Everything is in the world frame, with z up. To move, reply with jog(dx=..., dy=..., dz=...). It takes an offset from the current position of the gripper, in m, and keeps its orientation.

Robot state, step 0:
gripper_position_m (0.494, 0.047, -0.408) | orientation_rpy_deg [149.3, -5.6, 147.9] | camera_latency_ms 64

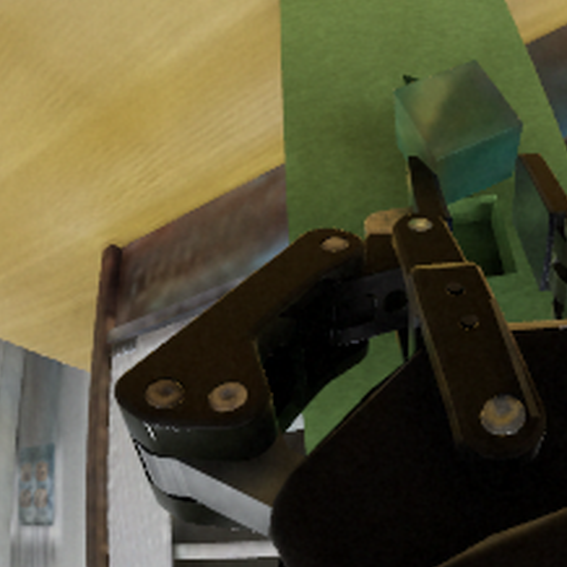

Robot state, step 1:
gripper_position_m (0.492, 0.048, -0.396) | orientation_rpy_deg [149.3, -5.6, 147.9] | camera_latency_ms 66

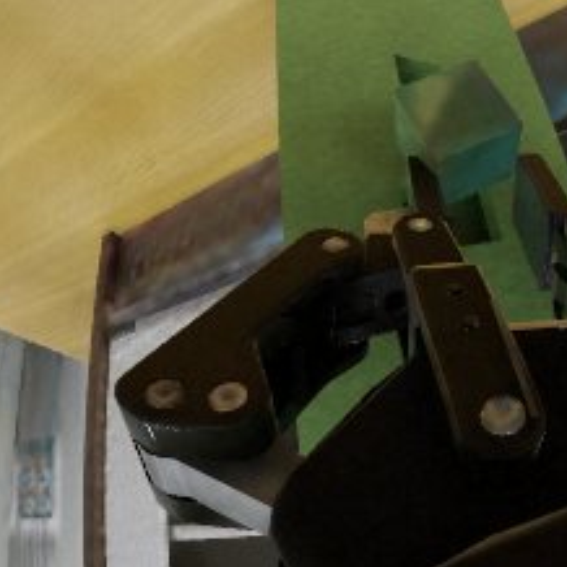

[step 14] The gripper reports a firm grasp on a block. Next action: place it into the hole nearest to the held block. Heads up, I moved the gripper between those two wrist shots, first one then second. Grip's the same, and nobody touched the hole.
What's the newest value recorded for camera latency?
66 ms

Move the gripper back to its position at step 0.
jog(dx=0.002, dy=-0.001, dz=-0.012)
